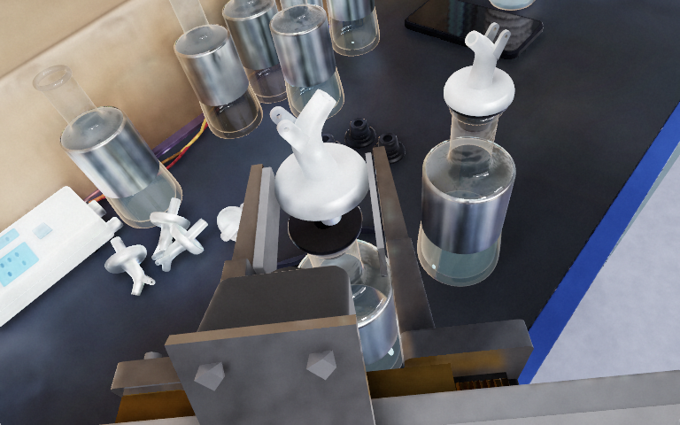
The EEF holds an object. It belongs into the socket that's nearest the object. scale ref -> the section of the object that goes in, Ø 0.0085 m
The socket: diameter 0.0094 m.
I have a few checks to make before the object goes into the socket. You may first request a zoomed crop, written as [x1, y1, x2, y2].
[260, 170, 380, 290]
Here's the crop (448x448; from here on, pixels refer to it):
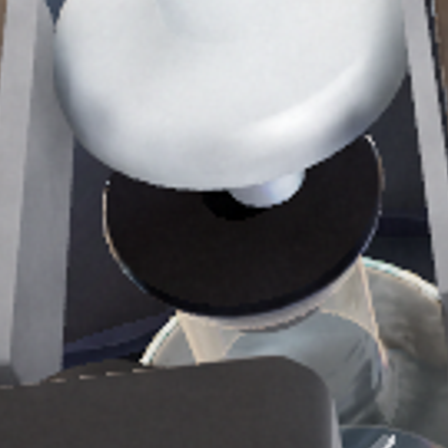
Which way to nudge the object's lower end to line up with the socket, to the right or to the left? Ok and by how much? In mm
3.0 mm left
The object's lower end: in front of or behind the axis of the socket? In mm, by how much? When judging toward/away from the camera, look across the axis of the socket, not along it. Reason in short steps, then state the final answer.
Bottom at [265, 178], socket at [240, 187]
Gap along the axis ≈ 13.1 mm
Pushed straight in, it lands at [284, 246]
Its miss has a component of 68.6 px toward the viewer
Scale that way ≈ 6.97 px/mm
Offset = 68.6 / 6.97 = 9.8 mm
Answer: 9.8 mm in front
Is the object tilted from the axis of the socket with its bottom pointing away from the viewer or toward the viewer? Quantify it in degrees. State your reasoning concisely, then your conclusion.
If it were straight, the object would be seen about 38° from end-on
It's seen about 42° from end-on
Its top leans 42 - 38 = 4° away from the viewer, so its bottom points toward the viewer
Answer: 4° toward
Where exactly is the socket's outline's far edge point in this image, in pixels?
[231, 157]
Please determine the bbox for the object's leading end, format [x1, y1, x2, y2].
[226, 148, 304, 209]
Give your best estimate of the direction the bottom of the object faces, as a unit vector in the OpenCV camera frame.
[0.15, 0.65, 0.74]
